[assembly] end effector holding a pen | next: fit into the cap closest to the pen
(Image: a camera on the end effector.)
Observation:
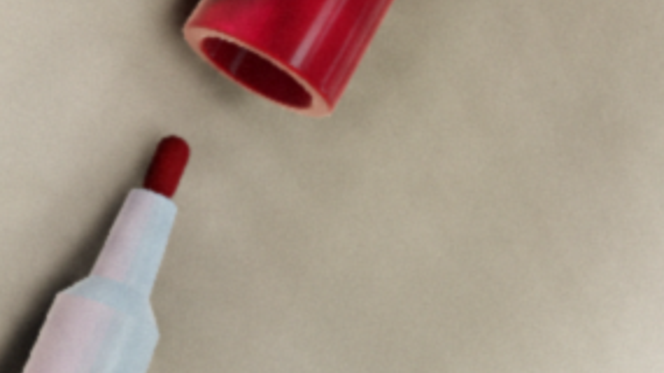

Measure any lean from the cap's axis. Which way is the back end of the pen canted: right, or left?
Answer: It's canted right.
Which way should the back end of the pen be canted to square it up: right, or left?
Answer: It should be canted left.
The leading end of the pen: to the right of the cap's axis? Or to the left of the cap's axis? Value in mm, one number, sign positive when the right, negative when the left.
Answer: -3.3
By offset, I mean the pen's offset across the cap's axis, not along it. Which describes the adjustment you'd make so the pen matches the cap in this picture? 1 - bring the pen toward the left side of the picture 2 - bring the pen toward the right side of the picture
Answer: 2
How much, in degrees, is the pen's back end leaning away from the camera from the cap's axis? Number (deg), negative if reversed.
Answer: -9.8
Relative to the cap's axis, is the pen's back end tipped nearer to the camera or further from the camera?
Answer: Nearer
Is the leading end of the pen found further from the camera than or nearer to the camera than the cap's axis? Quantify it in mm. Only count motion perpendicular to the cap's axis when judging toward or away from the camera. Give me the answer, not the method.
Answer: 6.4 mm further
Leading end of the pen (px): (178, 138)
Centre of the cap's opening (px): (255, 73)
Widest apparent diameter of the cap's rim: 126 px
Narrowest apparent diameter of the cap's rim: 32 px
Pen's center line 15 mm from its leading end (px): (126, 269)
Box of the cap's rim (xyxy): [201, 38, 311, 107]
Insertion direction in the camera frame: [0.52, -0.86, 0.05]
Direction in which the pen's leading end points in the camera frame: [0.37, -0.90, 0.22]
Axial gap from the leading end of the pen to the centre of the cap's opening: 8.3 mm
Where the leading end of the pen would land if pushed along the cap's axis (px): (219, 70)
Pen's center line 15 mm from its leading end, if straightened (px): (104, 262)
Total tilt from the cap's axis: 13.2 degrees
